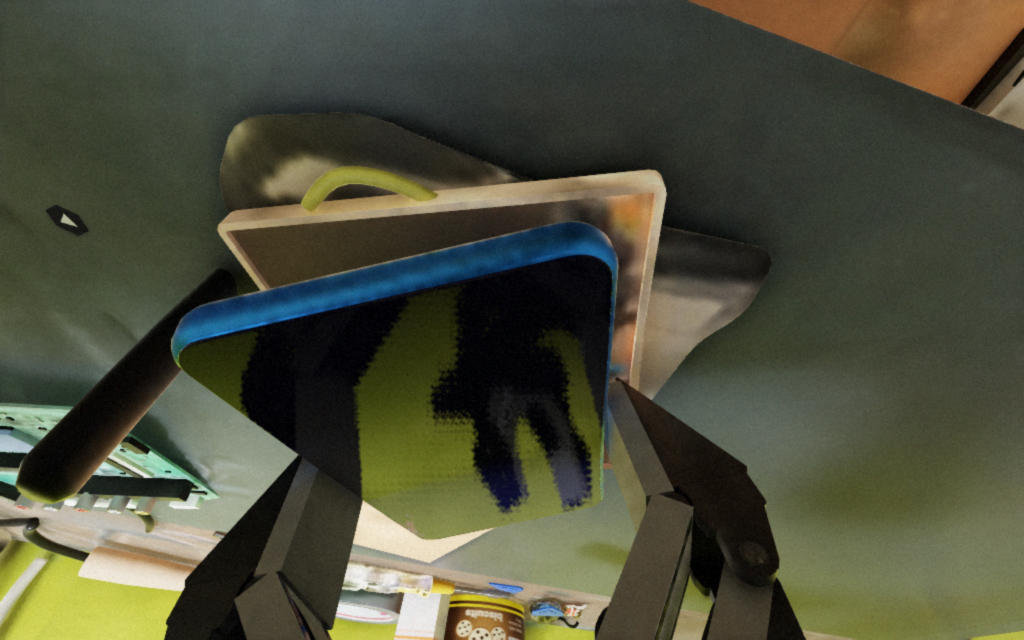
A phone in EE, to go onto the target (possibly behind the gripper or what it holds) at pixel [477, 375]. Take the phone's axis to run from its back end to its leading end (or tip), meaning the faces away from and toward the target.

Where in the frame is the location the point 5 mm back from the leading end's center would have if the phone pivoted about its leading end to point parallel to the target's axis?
[469, 449]
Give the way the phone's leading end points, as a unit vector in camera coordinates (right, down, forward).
[-0.15, -0.76, 0.64]
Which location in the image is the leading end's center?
[471, 433]
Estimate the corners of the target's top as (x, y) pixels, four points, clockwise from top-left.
[225, 227], [654, 188], [628, 464], [394, 461]
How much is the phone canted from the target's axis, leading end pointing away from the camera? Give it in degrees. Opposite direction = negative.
-2
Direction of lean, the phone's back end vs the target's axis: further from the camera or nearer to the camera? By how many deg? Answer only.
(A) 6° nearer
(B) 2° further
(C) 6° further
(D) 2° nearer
B
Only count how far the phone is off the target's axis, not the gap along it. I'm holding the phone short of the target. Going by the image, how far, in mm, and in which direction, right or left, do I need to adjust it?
1 mm, left
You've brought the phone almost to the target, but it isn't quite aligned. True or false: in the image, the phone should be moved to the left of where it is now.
True
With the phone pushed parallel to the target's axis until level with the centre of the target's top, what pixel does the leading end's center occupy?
[481, 374]
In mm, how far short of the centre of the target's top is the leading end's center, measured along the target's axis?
22 mm
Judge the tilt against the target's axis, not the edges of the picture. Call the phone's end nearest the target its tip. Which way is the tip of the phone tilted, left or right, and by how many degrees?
Left, 14 degrees
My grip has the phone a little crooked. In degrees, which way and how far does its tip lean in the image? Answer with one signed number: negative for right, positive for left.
14°
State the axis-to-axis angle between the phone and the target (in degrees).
14°
